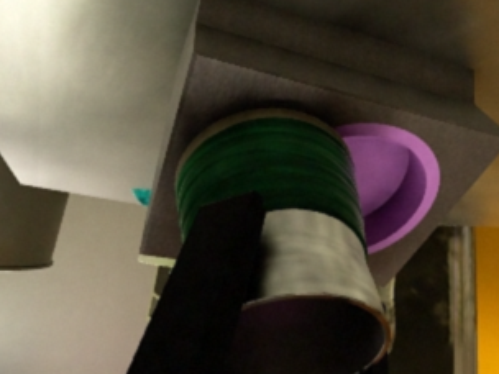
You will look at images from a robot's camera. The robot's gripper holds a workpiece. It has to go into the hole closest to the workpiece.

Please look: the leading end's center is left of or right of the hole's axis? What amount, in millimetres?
Left, 24.5 mm
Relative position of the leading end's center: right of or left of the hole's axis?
Left
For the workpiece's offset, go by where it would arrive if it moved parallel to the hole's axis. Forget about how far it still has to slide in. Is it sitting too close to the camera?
Yes
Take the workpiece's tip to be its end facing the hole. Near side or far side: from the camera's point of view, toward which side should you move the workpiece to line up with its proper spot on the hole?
Far side
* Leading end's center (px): [264, 183]
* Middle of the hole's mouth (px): [345, 202]
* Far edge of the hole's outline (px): [356, 251]
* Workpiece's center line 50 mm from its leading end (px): [288, 336]
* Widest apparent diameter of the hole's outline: 167 px
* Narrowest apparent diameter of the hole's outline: 112 px
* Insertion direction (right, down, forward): [-0.08, -0.57, 0.82]
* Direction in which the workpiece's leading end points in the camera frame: [-0.07, -0.57, 0.82]
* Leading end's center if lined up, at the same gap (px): [349, 212]
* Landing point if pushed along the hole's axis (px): [263, 172]
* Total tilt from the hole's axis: 1.0°
